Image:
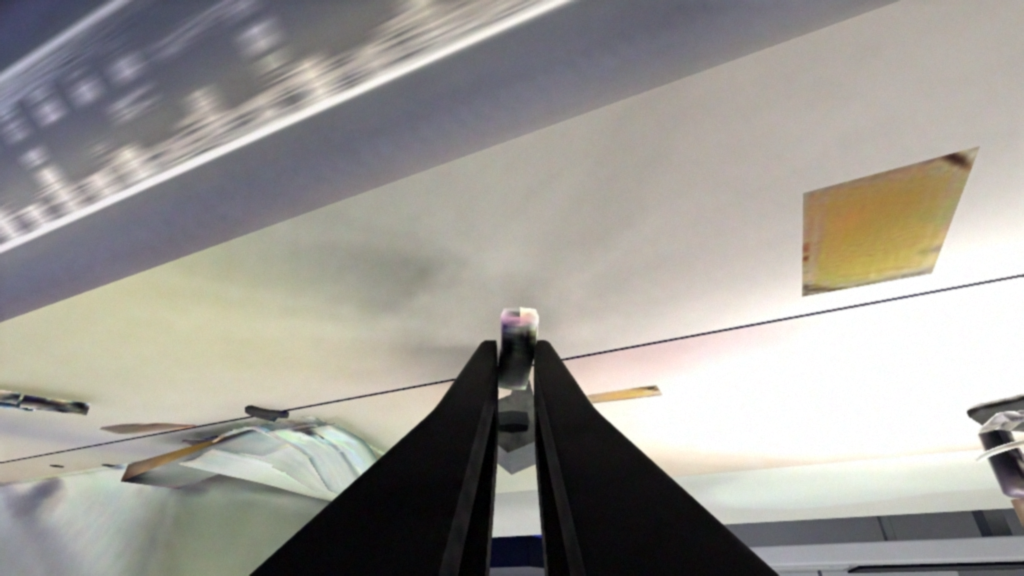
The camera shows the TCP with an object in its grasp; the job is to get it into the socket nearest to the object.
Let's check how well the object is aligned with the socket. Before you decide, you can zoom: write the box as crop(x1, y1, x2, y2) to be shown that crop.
crop(410, 320, 580, 490)
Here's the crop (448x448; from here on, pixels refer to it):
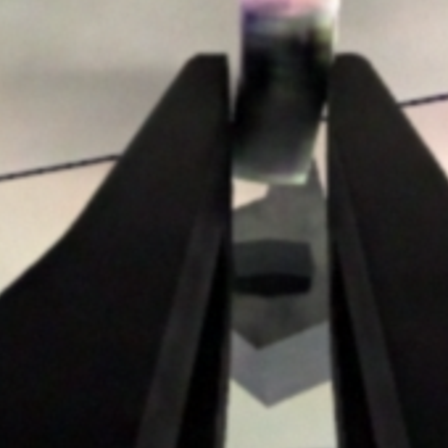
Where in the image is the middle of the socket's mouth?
[269, 267]
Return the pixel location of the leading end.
[269, 161]
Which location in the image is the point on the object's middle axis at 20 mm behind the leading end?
[283, 35]
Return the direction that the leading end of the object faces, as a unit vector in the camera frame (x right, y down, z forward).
[-0.06, 0.63, 0.77]
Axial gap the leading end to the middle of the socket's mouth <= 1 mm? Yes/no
No
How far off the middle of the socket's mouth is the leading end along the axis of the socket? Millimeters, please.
8.9 mm
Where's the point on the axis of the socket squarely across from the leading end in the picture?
[266, 238]
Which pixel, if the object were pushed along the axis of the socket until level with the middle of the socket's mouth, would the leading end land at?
[272, 195]
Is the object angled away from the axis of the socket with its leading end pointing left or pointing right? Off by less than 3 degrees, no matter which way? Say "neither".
Left
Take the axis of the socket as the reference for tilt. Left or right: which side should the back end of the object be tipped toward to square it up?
Left
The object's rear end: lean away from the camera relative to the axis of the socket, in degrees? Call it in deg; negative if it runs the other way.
+8
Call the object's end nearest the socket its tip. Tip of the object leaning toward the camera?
Yes
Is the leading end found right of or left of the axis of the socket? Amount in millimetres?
Right, 0.9 mm
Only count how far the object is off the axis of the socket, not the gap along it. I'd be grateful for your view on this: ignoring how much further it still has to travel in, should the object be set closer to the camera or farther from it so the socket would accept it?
closer
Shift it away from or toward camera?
Toward
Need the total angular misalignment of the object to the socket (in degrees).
10 degrees
